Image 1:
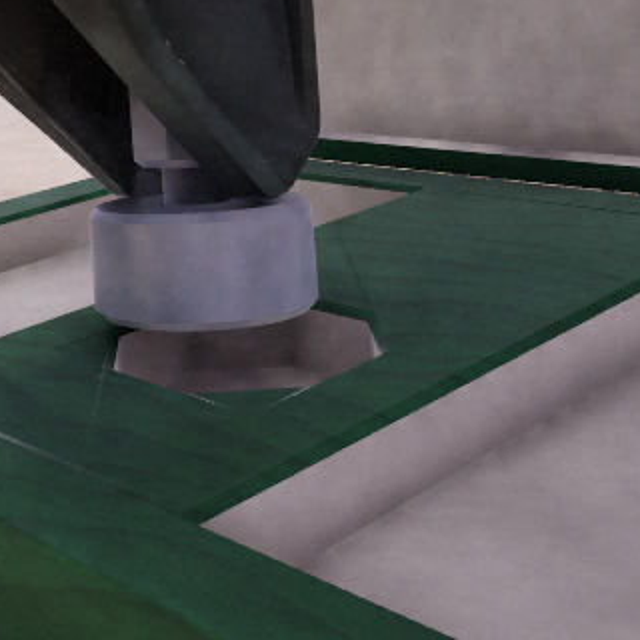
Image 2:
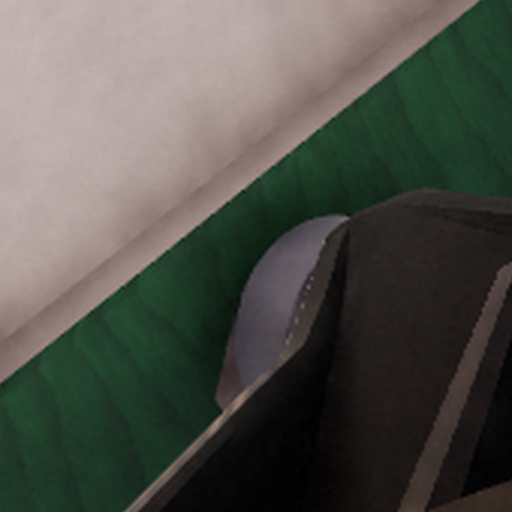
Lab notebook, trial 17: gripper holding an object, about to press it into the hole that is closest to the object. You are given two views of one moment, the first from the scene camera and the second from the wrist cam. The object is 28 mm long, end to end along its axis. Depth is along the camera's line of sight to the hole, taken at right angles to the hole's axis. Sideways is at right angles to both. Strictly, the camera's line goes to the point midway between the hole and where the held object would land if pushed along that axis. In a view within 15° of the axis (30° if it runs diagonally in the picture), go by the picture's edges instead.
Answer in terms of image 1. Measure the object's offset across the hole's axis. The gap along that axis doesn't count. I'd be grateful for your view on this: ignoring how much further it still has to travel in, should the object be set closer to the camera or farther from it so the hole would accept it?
closer
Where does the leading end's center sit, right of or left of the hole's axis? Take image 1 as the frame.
left
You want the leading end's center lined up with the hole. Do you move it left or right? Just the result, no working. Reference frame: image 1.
right
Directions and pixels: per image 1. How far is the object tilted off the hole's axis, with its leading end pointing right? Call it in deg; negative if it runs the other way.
-1
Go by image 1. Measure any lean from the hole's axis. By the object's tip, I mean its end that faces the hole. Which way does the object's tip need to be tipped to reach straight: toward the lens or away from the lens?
Away from the lens, by 7°.
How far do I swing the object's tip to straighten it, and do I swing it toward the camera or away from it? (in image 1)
7°, away from the camera
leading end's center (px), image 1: [206, 308]
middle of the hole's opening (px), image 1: [242, 338]
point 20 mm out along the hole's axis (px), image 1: [226, 164]
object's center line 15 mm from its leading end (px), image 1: [196, 180]
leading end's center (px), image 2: [322, 322]
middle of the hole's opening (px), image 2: [330, 355]
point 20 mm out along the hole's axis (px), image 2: [424, 408]
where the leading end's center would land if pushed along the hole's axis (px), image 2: [312, 317]
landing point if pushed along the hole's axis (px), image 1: [208, 327]
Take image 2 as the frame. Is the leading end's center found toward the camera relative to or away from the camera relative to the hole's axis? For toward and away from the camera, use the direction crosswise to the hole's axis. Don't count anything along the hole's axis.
toward
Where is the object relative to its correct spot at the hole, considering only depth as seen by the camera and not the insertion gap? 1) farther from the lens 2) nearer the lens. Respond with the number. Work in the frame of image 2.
2
